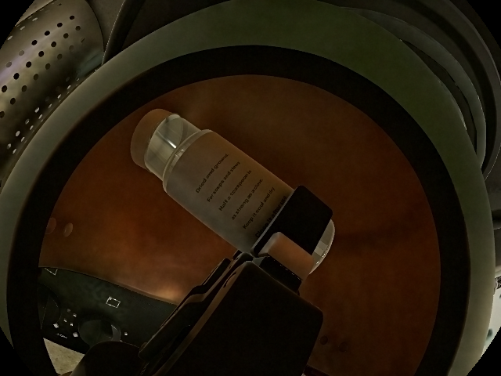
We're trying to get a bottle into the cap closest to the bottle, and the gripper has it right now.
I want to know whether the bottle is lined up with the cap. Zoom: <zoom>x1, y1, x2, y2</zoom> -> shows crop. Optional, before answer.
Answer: <zoom>50, 30, 340, 320</zoom>
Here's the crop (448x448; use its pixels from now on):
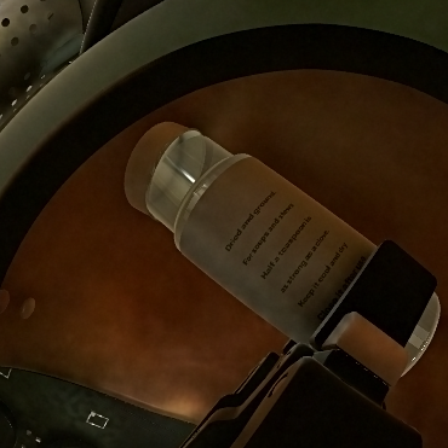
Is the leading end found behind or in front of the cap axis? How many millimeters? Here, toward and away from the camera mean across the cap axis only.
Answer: in front, 6.8 mm
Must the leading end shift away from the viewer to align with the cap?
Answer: yes
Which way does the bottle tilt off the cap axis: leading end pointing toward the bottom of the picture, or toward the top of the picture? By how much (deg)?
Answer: up, 12°
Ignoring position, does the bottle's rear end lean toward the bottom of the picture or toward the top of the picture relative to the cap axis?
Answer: down
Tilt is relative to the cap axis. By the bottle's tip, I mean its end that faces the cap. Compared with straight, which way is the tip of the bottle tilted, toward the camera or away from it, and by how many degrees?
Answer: Away from the camera, 2°
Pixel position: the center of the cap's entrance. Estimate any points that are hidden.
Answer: (178, 176)
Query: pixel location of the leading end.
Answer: (181, 176)
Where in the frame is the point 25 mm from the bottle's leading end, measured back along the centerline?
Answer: (229, 214)
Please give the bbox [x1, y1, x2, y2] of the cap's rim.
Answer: [148, 130, 204, 220]
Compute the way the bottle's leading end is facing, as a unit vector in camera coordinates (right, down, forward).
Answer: [-0.80, -0.60, 0.03]
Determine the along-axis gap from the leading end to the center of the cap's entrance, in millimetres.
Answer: 4.7 mm
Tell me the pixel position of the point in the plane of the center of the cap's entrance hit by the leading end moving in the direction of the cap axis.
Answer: (171, 172)
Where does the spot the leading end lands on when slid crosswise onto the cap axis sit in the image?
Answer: (188, 180)
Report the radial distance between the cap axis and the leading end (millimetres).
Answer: 6.8 mm
